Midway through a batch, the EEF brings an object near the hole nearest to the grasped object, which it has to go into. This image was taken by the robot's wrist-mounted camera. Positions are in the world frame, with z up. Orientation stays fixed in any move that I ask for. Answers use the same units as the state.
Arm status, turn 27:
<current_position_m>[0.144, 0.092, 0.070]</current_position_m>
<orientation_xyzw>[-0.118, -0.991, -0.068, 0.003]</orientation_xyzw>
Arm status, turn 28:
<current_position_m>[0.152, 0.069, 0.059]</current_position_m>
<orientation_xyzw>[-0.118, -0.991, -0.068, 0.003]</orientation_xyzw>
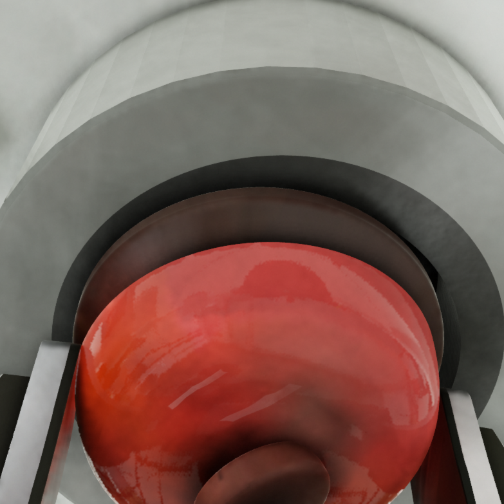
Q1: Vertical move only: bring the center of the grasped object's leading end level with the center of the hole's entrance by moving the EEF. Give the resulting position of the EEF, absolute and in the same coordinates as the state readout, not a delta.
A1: [0.152, 0.069, 0.055]
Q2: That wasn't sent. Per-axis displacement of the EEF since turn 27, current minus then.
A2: [0.008, -0.023, -0.011]
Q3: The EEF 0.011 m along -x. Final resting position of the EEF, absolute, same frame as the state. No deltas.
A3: [0.141, 0.069, 0.059]
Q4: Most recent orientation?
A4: [-0.118, -0.991, -0.068, 0.003]
